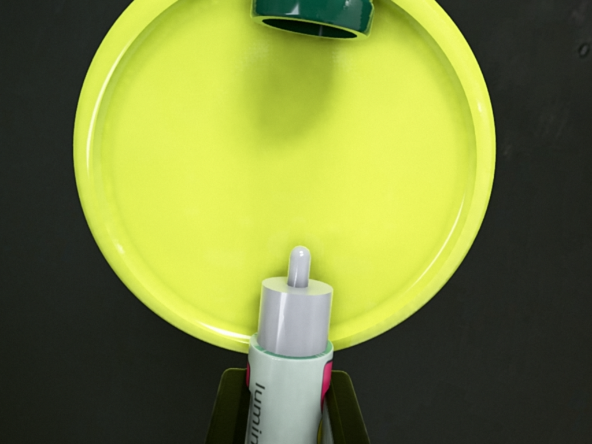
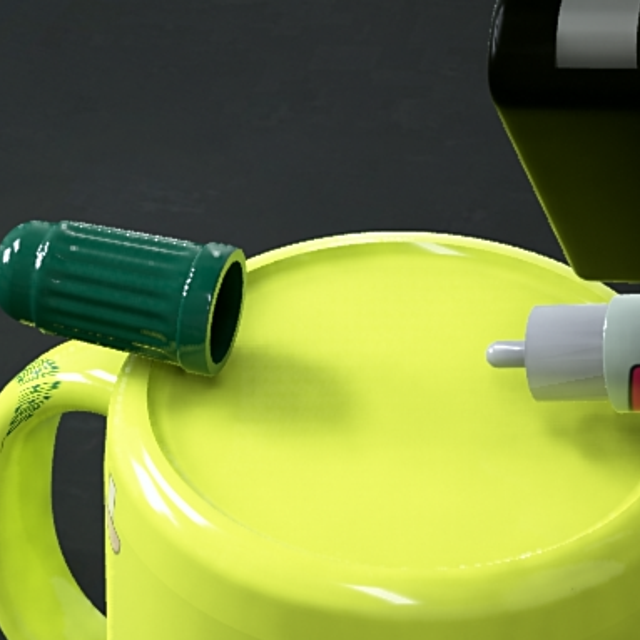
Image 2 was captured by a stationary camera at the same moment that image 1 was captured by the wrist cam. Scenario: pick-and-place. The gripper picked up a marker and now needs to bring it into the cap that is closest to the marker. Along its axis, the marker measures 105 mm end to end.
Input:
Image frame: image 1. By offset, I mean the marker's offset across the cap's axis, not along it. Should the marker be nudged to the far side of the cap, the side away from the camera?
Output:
No
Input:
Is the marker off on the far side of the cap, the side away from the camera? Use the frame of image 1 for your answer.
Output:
Yes
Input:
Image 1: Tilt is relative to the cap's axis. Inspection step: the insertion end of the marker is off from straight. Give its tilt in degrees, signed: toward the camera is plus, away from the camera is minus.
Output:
-14°
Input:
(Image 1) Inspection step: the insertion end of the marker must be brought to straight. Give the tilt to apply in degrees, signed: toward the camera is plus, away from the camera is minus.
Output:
14°
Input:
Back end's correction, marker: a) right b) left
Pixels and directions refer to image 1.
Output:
b
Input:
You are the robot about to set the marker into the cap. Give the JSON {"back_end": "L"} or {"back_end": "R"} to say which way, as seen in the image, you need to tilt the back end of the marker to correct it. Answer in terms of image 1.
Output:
{"back_end": "L"}
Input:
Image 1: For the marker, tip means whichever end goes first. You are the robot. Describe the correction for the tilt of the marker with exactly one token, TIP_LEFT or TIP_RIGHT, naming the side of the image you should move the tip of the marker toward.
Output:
TIP_RIGHT
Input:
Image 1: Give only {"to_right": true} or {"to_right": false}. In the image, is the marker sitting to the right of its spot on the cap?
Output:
{"to_right": true}
